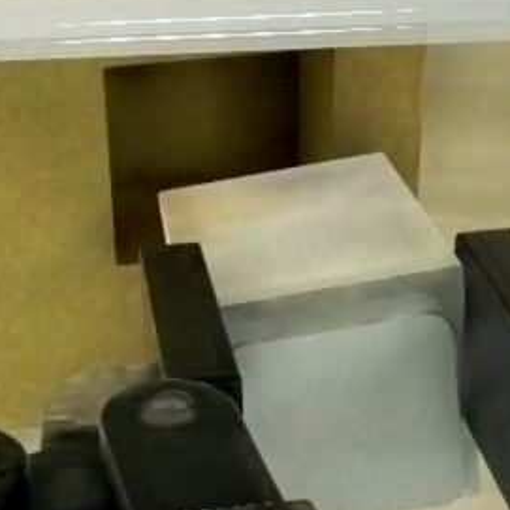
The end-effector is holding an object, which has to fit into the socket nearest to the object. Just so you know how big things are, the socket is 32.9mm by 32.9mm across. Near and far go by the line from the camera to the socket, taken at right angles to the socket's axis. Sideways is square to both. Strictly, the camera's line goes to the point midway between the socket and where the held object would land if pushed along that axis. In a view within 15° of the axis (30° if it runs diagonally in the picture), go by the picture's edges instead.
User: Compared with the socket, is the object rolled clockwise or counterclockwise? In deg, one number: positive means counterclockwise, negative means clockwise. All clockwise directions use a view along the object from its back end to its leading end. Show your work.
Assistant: Across its leading end, its midline runs from (174,291) to (393,252)
Matched to the socket, that would run from (173,280) to (393,263)
So it's rolled about 6° counterclockwise
Final answer: +6
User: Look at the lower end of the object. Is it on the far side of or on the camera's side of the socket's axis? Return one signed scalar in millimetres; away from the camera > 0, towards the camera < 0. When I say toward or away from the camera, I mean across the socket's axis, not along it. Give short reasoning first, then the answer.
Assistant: Leading end at (283,272), socket at (220,160)
Gap along the axis ≈ 11.6 mm
Pushed straight in, it lands at (269,233)
Its miss has a component of 83.7 px away from the camera
Scale that way ≈ 5.82 px/mm
Offset = 83.7 / 5.82 = 14.4 mm
Final answer: +14.4
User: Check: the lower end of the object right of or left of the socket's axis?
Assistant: Right
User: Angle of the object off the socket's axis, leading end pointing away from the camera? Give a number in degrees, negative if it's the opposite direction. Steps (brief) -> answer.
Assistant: If it were straight, the object would be seen about 33° from end-on
It's seen about 27° from end-on
Its back end leans 33 - 27 = 6° towards the camera, so its leading end points away from the camera
Final answer: +6
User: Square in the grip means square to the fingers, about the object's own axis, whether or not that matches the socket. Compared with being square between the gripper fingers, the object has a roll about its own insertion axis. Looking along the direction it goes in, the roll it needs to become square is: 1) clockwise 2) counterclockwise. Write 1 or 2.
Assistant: 1
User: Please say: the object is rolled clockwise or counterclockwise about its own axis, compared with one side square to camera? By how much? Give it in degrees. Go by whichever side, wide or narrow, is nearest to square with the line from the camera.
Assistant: Clockwise, 13°
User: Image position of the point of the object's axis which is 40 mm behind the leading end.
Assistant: (341,414)
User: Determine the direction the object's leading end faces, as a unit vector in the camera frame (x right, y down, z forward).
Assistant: [0.01, -0.39, 0.92]
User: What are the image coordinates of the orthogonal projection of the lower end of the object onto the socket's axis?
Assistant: (232,197)
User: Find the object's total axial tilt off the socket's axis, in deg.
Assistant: 6°
